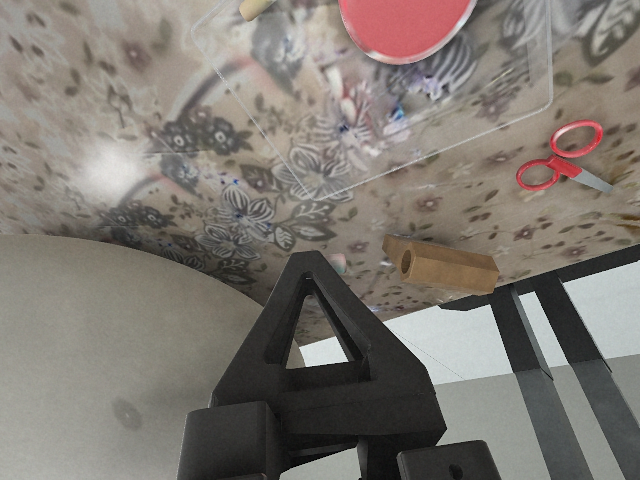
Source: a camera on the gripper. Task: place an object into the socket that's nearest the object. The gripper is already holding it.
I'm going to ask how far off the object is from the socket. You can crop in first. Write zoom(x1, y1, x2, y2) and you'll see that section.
zoom(310, 200, 440, 330)
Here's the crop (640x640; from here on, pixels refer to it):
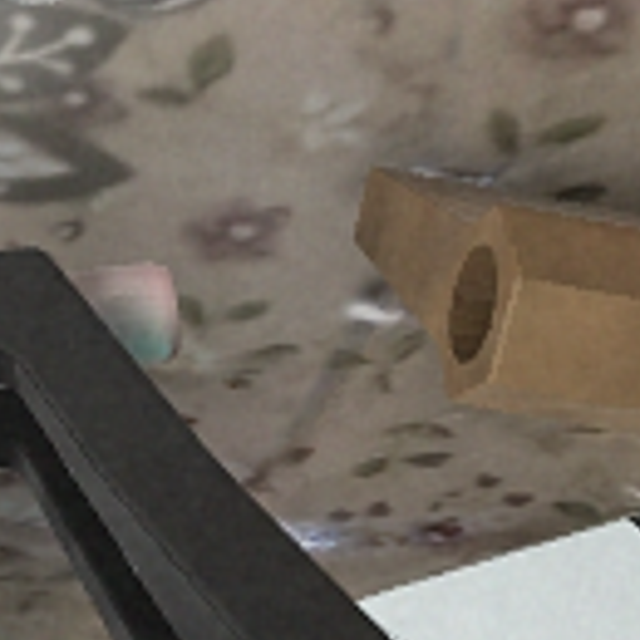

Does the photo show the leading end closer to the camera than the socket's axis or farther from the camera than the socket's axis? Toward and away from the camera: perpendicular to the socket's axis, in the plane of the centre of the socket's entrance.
Farther
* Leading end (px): [170, 311]
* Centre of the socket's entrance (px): [472, 303]
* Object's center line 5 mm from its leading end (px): [123, 317]
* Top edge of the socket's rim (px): [482, 242]
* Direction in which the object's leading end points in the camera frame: [0.99, -0.12, 0.08]
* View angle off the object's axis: 81°
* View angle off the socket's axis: 70°
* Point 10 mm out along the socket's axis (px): [376, 285]
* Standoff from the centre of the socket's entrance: 0.029 m
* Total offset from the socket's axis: 0.010 m
